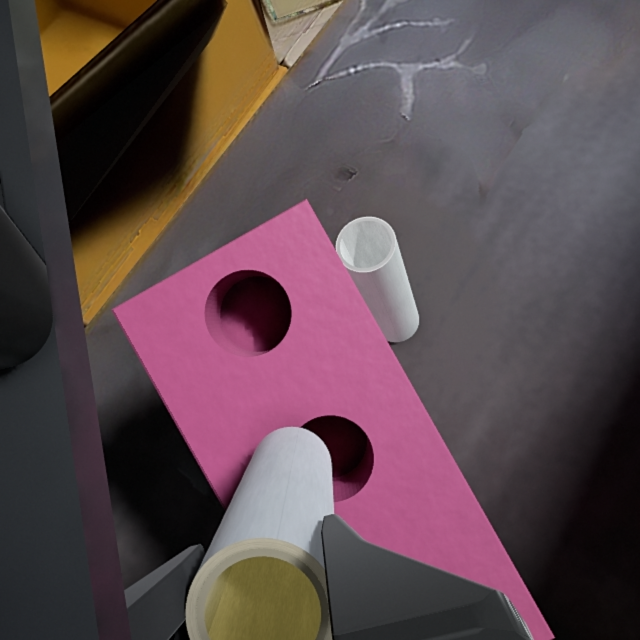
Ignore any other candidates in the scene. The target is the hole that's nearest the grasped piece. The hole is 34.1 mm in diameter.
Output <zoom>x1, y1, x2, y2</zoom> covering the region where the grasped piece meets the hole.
<zoom>130, 330, 400, 600</zoom>
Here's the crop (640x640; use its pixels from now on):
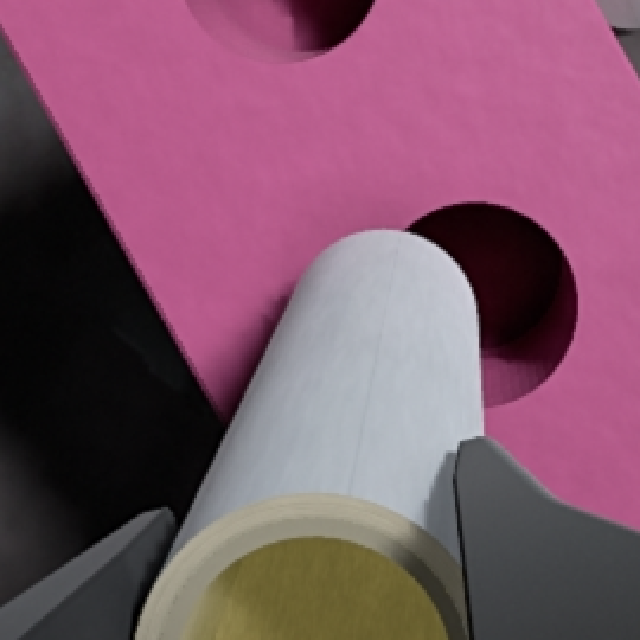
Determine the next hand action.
Shift the grasped piece 14.3 mm right. Then slide it straight in.
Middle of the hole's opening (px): [475, 305]
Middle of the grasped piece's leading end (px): [383, 323]
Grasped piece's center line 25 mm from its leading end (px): [374, 369]
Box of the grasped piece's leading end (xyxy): [289, 229, 477, 416]
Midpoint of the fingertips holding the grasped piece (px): [332, 533]
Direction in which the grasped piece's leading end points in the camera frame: [0.00, -0.02, 1.00]
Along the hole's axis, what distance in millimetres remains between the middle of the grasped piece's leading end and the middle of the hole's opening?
Hard to tell when looking along the axis: probably 0 to 23 mm. A look from the side would settle it.
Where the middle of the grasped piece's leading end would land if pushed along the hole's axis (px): [388, 300]
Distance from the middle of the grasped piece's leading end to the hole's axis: 14.3 mm
